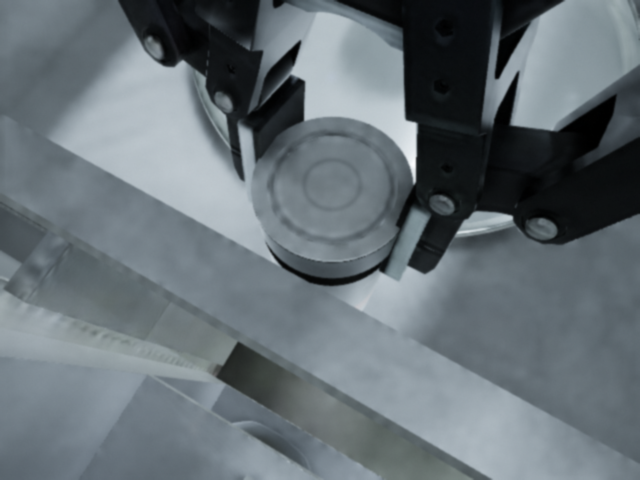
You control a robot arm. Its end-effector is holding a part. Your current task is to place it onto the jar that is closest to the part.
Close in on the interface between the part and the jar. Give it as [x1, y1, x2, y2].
[200, 70, 490, 360]
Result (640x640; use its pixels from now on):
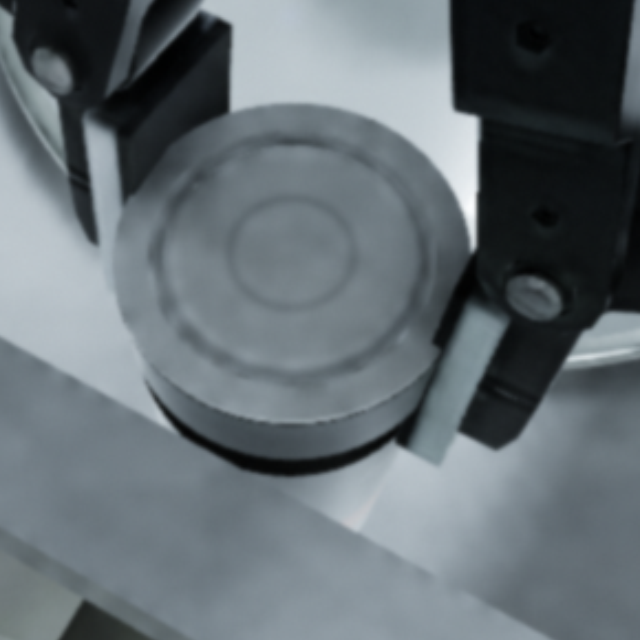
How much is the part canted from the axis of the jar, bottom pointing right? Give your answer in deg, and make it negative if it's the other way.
+1
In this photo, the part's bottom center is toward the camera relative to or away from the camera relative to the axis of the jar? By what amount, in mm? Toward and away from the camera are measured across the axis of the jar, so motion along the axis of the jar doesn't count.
0.2 mm toward
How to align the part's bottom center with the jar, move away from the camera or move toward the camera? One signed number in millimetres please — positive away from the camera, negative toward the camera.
+0.2
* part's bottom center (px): (291, 302)
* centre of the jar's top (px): (288, 325)
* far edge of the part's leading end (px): (301, 163)
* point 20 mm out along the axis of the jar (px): (293, 261)
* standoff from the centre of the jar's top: 8.5 mm
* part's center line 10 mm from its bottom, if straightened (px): (293, 268)
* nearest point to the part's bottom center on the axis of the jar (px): (290, 300)
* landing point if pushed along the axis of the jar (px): (289, 327)
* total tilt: 4°
